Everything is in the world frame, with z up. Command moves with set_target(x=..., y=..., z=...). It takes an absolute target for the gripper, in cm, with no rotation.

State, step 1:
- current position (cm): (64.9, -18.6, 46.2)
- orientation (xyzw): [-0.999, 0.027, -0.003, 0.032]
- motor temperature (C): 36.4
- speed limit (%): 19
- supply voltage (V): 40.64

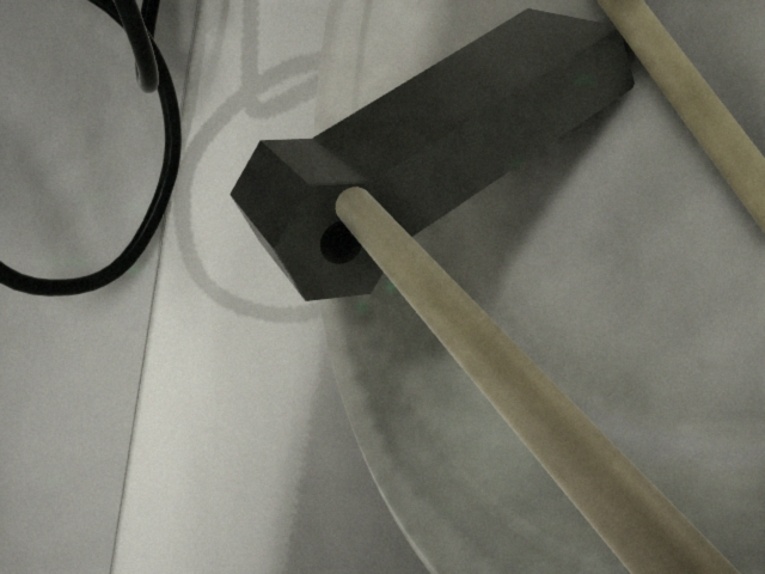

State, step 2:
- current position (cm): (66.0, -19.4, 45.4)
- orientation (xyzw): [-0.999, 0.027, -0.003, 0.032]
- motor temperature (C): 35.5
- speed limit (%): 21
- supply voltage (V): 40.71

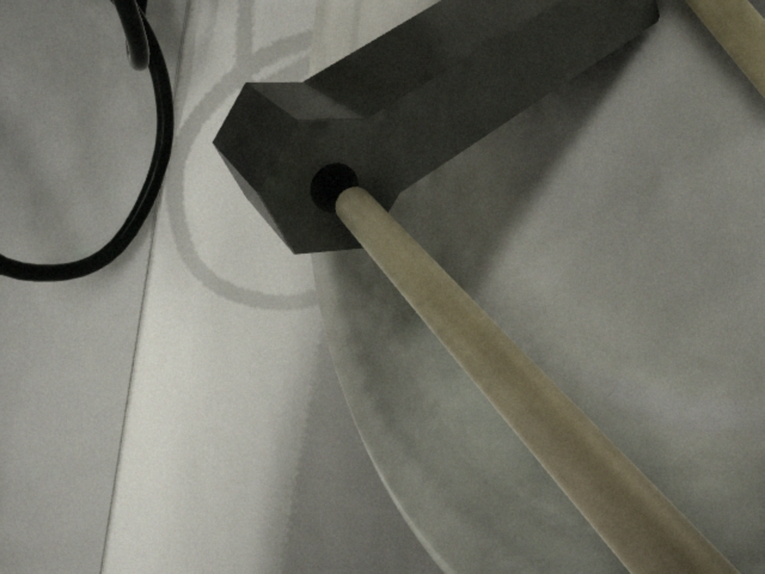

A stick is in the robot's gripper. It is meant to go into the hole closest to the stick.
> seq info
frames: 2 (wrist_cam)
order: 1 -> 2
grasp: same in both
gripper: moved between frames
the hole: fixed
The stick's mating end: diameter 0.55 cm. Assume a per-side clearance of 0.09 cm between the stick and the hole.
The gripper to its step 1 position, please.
set_target(x=64.9, y=-18.6, z=46.2)
